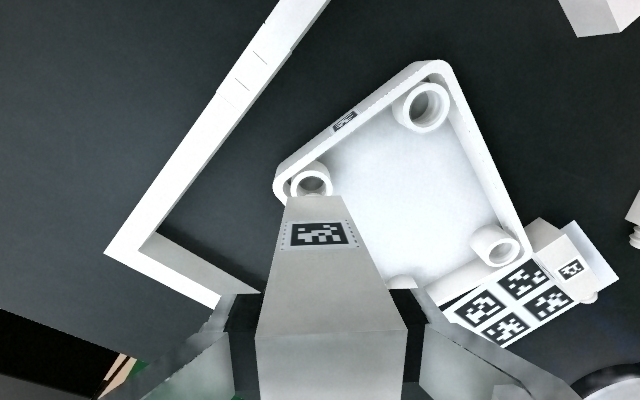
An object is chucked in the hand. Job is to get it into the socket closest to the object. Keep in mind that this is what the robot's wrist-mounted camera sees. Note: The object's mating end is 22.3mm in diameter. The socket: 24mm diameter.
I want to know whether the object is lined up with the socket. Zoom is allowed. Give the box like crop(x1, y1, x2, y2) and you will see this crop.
crop(170, 120, 380, 330)
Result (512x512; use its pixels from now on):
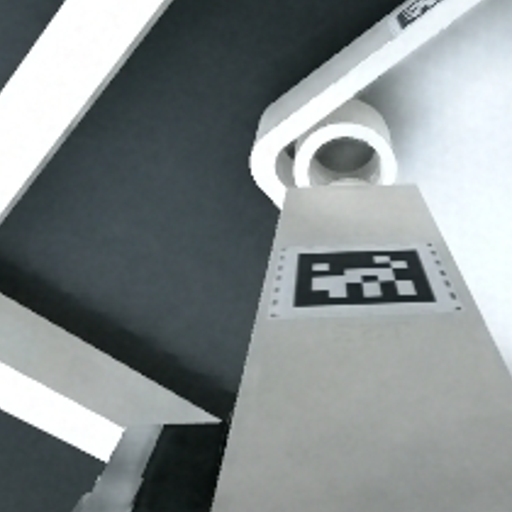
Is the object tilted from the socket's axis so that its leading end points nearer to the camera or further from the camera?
further
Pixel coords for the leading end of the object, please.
[349, 212]
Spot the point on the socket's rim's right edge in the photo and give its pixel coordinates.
[384, 169]
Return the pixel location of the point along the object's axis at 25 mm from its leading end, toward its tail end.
[352, 245]
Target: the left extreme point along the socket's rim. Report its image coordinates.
[307, 175]
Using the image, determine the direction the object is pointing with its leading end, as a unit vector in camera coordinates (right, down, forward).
[-0.06, -0.28, 0.96]
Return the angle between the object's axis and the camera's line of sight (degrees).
18
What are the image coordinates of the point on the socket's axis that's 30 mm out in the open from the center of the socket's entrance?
[349, 217]
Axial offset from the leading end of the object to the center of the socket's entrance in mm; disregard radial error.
30.4 mm
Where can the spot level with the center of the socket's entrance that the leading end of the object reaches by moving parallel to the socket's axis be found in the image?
[346, 167]
